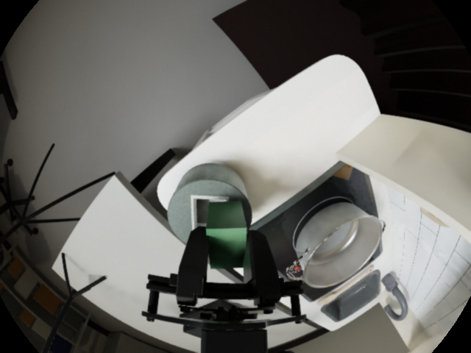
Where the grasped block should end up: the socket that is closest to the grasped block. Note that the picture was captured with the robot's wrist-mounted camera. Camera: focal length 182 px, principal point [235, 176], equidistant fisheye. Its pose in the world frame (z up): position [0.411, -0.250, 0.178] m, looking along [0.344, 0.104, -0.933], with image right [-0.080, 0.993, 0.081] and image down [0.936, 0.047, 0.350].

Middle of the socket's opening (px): [209, 219]
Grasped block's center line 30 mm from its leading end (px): [226, 244]
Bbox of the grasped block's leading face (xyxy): [208, 200, 240, 239]
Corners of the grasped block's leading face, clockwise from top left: [208, 201], [240, 200], [240, 238], [211, 239]
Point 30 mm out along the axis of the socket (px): [207, 241]
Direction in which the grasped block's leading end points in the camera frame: [-0.08, -0.34, 0.94]
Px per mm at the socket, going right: 1.1
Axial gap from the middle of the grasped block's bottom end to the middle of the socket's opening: 4.3 mm
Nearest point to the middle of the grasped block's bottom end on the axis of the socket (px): [209, 222]
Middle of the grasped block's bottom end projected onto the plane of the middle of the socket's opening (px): [225, 218]
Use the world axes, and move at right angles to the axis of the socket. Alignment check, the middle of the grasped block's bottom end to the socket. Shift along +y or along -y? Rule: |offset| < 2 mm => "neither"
-y
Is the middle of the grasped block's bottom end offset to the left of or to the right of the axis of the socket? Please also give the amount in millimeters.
Right, 13.8 mm
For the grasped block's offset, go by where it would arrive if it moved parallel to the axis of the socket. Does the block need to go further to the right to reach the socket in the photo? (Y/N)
N
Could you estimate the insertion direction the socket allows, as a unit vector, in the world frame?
[0.00, 0.00, -1.00]
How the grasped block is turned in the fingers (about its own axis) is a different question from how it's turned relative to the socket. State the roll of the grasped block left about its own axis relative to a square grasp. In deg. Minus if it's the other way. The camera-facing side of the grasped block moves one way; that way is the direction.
7
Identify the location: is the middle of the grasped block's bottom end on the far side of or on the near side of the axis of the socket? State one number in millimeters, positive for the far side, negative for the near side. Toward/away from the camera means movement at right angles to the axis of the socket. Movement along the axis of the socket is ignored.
-1.1
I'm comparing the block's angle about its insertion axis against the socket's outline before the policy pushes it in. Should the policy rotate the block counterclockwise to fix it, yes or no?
No.
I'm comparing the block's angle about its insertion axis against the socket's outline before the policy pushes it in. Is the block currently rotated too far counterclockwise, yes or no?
Yes.
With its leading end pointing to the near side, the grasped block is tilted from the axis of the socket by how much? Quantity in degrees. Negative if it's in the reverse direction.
0
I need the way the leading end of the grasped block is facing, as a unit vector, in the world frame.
[0.01, 0.00, -1.00]
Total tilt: 0 deg
